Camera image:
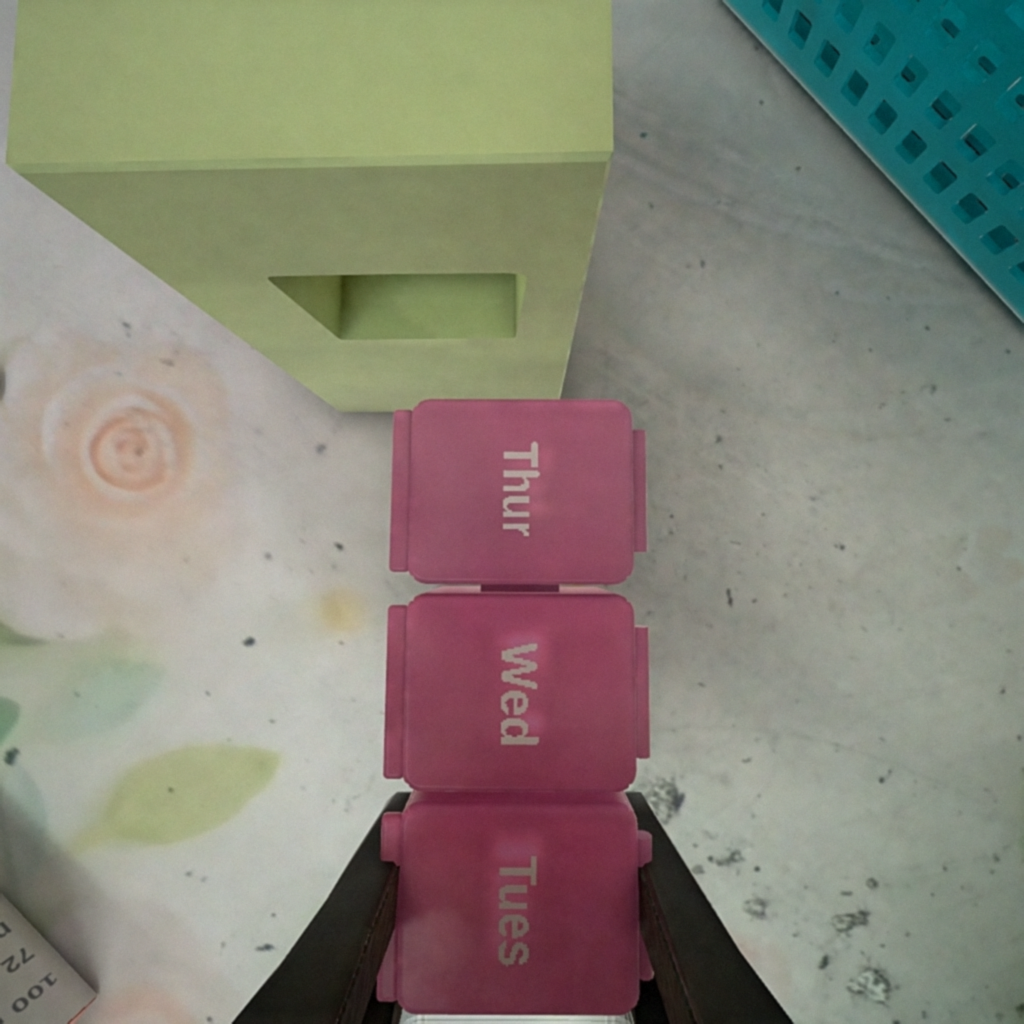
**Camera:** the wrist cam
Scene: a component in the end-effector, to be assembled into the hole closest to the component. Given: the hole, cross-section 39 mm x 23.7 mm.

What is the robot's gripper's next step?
Shift the component 0.0185 m left. Then guide it straight in.

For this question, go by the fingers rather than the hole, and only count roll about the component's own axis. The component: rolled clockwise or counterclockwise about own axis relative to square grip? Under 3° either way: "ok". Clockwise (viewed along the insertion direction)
ok

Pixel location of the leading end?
[520, 417]

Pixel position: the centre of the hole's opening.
[412, 310]

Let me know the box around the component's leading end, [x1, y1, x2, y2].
[412, 396, 631, 434]

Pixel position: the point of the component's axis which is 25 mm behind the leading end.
[520, 565]

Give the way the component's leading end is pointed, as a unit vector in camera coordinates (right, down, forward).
[0.00, -1.00, 0.09]

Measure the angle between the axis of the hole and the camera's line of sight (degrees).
65°

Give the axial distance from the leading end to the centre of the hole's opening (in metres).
0.0182 m

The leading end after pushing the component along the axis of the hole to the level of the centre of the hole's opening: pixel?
[520, 314]
